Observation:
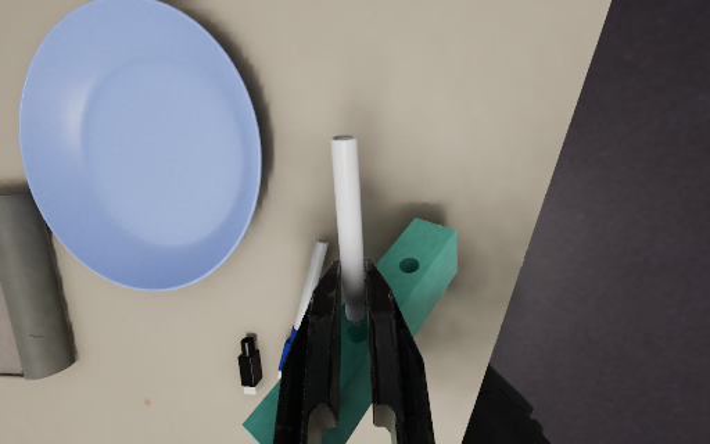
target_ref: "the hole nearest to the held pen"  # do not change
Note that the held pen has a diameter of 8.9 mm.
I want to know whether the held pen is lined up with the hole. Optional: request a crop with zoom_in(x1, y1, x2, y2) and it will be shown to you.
zoom_in(280, 240, 420, 380)
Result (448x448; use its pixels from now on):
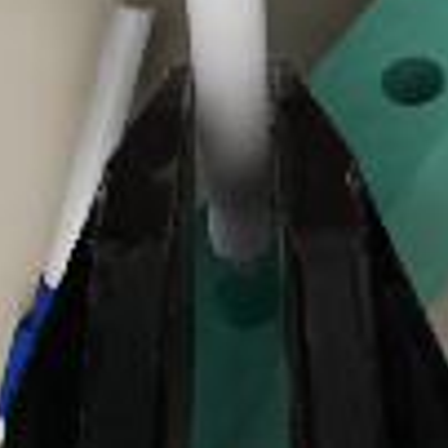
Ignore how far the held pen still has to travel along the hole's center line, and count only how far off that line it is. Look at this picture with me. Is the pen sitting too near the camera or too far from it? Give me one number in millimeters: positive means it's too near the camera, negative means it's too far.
-2.2 mm
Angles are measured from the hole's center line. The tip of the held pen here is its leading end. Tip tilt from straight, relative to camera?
11° toward the camera.
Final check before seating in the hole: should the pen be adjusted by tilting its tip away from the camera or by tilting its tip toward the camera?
It should be adjusted by tilting its tip 11° away from the camera.
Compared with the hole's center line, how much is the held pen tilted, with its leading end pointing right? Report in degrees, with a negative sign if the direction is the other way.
-12
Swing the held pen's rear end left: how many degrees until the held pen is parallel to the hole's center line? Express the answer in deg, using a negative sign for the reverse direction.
12
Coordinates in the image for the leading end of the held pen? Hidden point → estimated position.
(244, 272)
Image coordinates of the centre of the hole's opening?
(248, 295)
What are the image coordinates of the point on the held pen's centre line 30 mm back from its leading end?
(231, 81)
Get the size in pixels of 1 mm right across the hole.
7.7
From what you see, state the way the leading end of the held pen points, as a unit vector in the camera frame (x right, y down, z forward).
[0.05, 0.89, 0.45]
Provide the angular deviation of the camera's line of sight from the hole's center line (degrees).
33°
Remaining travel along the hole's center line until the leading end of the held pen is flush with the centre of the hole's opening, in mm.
2.0 mm
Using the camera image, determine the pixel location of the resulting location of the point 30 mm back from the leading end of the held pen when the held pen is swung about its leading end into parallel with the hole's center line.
(190, 126)
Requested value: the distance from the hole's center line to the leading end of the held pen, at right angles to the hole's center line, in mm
2.2 mm
